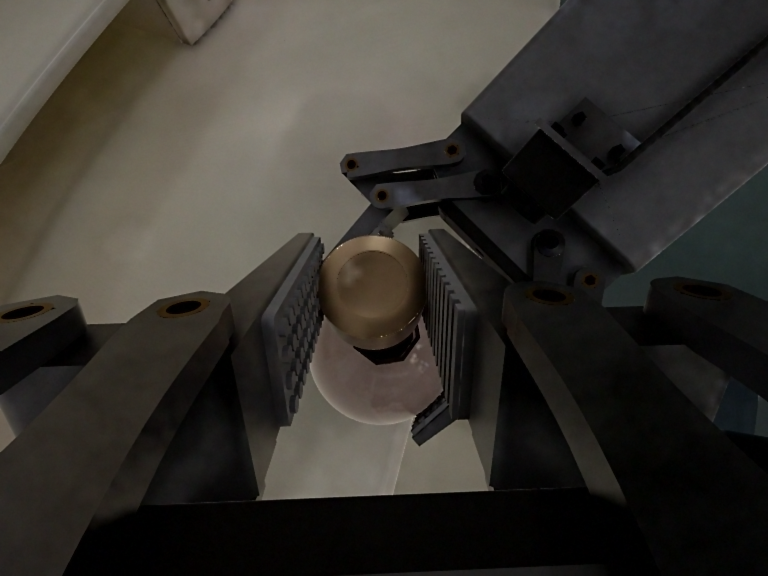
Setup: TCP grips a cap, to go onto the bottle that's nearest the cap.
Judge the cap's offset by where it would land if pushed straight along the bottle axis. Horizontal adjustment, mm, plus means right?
3.5 mm
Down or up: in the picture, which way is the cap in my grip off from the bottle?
up
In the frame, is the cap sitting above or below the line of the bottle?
Above
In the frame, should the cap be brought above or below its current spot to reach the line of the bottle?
Below
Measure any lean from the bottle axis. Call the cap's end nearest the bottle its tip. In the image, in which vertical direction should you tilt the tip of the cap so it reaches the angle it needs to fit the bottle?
Up
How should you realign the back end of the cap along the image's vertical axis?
Tilt it down
